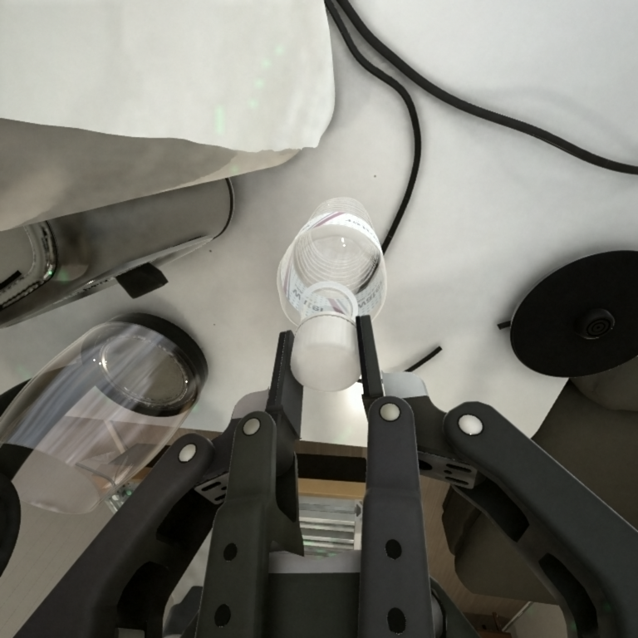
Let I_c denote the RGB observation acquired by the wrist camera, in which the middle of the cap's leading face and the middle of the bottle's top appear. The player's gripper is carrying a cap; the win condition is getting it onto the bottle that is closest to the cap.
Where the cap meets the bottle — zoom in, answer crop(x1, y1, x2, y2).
crop(260, 270, 380, 390)
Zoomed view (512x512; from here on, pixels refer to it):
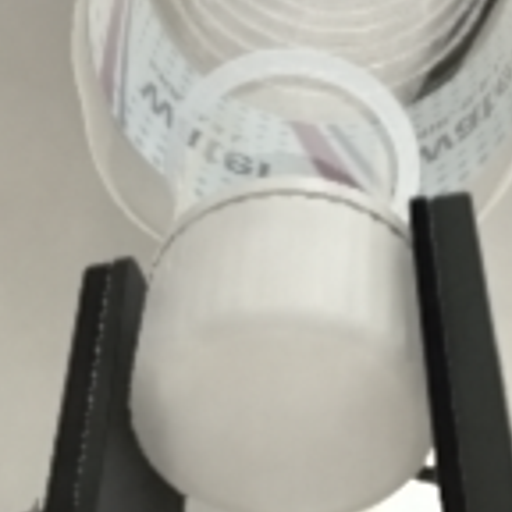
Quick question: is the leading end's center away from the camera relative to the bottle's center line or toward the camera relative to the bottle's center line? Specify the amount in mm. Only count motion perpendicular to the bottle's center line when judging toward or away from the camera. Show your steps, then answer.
Leading end at (291, 292), bottle at (280, 250)
Gap along the axis ≈ 4.6 mm
Pushed straight on, it lands at (294, 267)
Its miss has a component of 14.6 px away from the camera
Scale that way ≈ 8.42 px/mm
Offset = 14.6 / 8.42 = 1.7 mm
=> away, 1.7 mm
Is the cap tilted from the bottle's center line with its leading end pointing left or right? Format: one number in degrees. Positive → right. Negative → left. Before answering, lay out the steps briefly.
Leading end at (291, 292)
10 mm back along its center line: (287, 362)
If it were straight, that would be at (282, 353)
The difference has a component of 5.7 px right
At about 11.02 px/mm, that's 5.7 / 11.02 = 0.5 mm
Its tail end leans asin(0.5 / 10) = 3° that way, so its leading end points left
=> -3
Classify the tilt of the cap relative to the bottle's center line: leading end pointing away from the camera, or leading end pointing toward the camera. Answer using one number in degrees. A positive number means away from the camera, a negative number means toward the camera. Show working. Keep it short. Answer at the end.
If it were straight, the cap would be seen about 34° from end-on
It's seen about 39° from end-on
Its tail end leans 39 - 34 = 5° away from the camera, so its leading end points toward the camera
=> -5
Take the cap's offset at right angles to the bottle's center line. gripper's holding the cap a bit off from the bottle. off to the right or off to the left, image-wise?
to the right
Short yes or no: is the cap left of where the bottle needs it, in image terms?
No
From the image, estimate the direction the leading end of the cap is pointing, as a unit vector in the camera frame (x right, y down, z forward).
[0.06, -0.58, 0.81]
